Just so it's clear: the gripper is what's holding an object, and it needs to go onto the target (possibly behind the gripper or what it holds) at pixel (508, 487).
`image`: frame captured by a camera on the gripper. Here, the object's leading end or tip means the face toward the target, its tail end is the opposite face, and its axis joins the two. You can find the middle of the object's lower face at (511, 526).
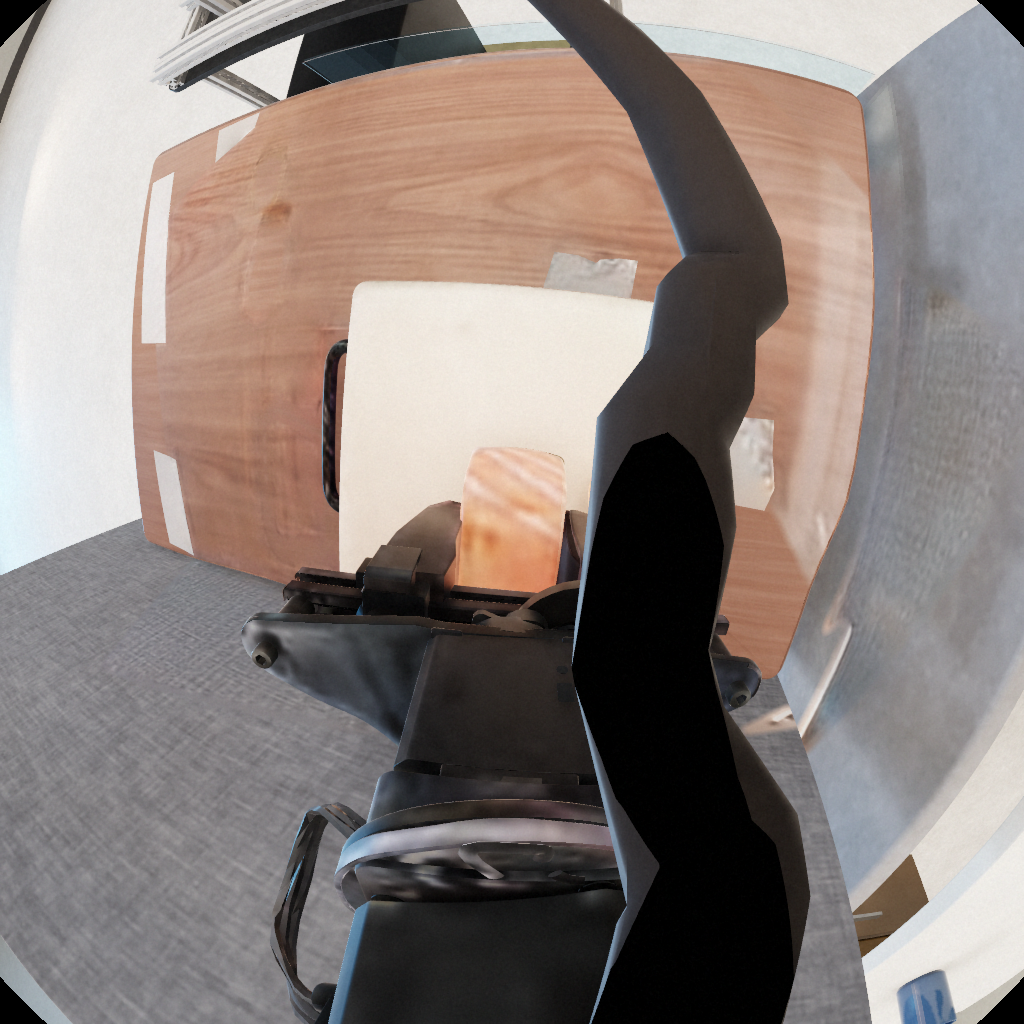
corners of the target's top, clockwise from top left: (352, 279), (745, 319), (656, 690), (339, 610)
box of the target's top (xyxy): [339, 279, 745, 690]
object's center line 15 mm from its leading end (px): (510, 541)
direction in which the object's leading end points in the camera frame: [0.02, -0.26, 0.97]
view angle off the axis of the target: 20°
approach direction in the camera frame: [0.24, -0.27, 0.93]
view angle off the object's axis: 17°
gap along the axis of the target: 23 mm
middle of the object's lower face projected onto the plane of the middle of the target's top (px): (527, 506)
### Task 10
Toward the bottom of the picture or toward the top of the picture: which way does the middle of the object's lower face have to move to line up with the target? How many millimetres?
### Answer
up, 7 mm
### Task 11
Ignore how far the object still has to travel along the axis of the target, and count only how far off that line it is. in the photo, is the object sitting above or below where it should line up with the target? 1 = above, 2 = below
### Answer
2
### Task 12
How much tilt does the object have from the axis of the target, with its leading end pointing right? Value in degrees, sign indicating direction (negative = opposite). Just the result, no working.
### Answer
-13
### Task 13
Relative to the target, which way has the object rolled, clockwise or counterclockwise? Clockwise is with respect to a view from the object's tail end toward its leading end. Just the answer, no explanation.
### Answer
counterclockwise
